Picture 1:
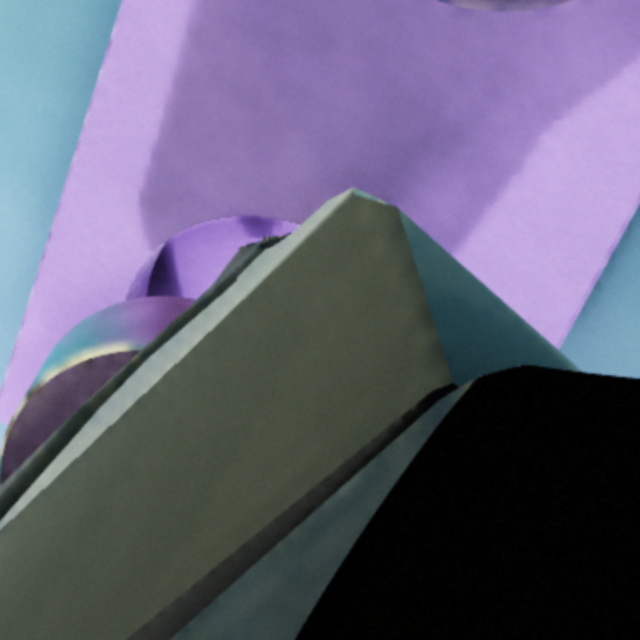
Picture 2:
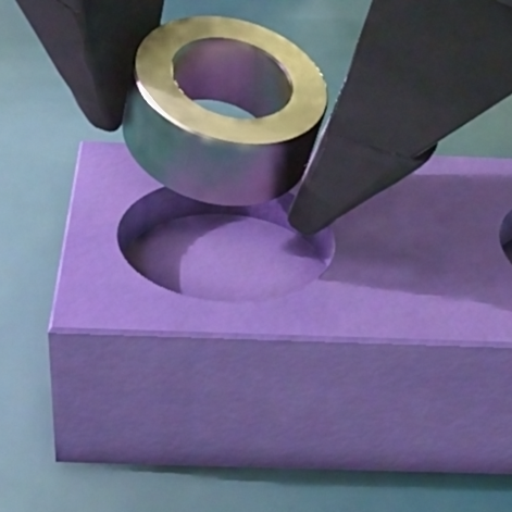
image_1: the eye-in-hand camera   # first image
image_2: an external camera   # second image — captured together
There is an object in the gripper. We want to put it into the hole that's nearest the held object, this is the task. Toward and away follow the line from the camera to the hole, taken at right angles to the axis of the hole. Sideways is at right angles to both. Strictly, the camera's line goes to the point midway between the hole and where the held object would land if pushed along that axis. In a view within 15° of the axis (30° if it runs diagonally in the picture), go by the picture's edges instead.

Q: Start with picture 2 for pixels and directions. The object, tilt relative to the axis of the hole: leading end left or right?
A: left

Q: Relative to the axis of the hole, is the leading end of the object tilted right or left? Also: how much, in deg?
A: 9° left

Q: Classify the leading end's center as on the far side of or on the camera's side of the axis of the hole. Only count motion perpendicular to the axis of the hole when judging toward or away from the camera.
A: far side

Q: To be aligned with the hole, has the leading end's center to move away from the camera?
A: no

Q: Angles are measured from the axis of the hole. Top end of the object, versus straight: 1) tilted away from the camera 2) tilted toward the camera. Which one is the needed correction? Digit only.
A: 1

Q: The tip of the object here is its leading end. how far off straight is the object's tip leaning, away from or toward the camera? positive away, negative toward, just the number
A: +11°

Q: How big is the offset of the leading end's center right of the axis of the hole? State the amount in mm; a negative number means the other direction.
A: -2.1
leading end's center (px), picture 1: (173, 432)
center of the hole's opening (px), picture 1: (267, 366)
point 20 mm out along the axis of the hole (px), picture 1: (188, 485)
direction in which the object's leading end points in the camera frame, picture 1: [0.17, -0.24, 0.96]
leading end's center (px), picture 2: (216, 139)
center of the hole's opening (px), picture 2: (226, 235)
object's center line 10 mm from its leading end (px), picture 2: (231, 79)
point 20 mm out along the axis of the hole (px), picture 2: (234, 103)
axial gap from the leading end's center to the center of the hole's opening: 12.6 mm
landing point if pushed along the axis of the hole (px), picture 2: (212, 219)
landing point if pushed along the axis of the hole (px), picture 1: (224, 363)

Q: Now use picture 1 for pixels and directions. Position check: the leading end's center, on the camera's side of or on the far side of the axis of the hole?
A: far side
